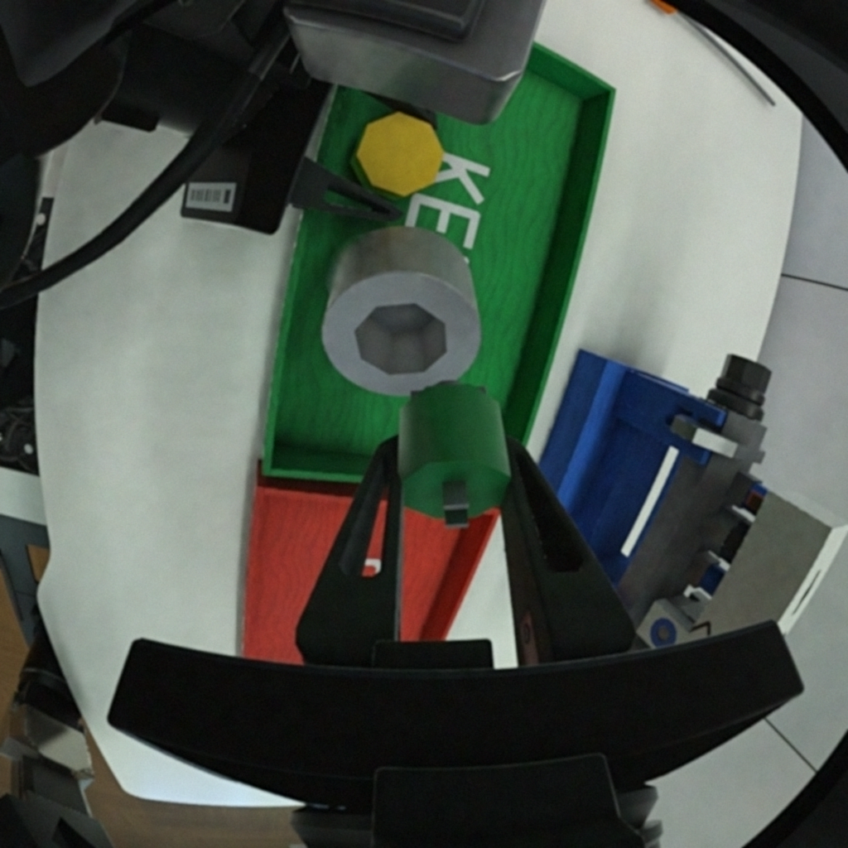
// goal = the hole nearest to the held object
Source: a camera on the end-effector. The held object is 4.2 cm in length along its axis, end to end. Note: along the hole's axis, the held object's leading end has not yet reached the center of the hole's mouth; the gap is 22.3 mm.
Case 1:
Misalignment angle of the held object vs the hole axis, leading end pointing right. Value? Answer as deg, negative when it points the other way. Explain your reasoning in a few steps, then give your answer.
Leading end at (448,394)
30 mm back along its center line: (453,476)
If it were straight, that would be at (453,476)
The difference has a component of 0.0 px right
At about 3.78 px/mm, that's 0.0 / 3.78 = 0.0 mm
Its back end leans asin(0.0 / 30) = 0° that way
Final answer: 0
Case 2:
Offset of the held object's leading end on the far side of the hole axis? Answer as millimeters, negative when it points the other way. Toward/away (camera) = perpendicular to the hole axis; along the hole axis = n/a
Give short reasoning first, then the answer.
Leading end at (448,394), hole at (401,341)
Gap along the axis ≈ 22.3 mm
Pushed straight in, it lands at (445,347)
Its miss has a component of 7.3 px to the far side
Scale that way ≈ 2.26 px/mm
Offset = 7.3 / 2.26 = 3.2 mm
Final answer: 3.2
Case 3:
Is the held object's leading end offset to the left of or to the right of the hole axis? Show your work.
Leading end at (448,394), hole at (401,341)
Gap along the axis ≈ 22.3 mm
Pushed straight in, it lands at (445,347)
Its miss has a component of 43.7 px right
Scale that way ≈ 2.93 px/mm
Offset = 43.7 / 2.93 = 14.9 mm
Final answer: right
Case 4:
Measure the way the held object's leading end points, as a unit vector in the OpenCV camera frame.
[-0.01, -0.76, 0.65]
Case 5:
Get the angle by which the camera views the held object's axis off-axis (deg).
46
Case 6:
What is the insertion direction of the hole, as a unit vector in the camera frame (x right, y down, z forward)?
[-0.01, -0.76, 0.65]
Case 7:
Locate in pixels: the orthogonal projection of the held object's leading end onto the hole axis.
(399,387)
